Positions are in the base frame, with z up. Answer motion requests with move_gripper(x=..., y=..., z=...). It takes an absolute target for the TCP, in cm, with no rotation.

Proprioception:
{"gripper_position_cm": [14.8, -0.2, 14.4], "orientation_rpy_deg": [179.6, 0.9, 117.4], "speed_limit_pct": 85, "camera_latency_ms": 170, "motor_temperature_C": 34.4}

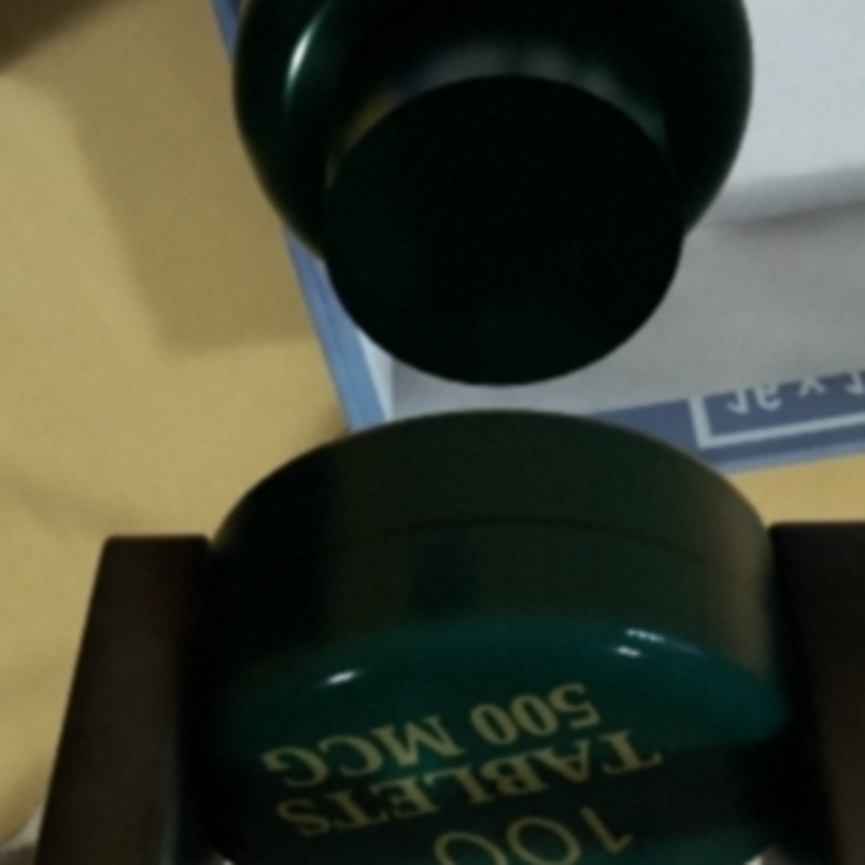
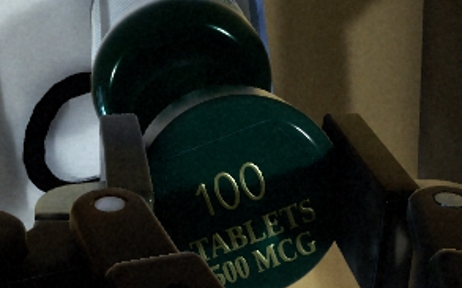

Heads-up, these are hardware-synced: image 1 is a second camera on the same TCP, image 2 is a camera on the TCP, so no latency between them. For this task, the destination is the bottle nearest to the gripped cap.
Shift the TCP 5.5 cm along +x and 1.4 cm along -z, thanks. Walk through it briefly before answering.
Now at [14.8, -0.2, 14.4]
Move by [5.5, 0.0, -1.4]
x: 14.8 + 5.5 = 20.3
y: -0.2 + 0.0 = -0.2
z: 14.4 - 1.4 = 13.0
So: move_gripper(x=20.3, y=-0.2, z=13.0)
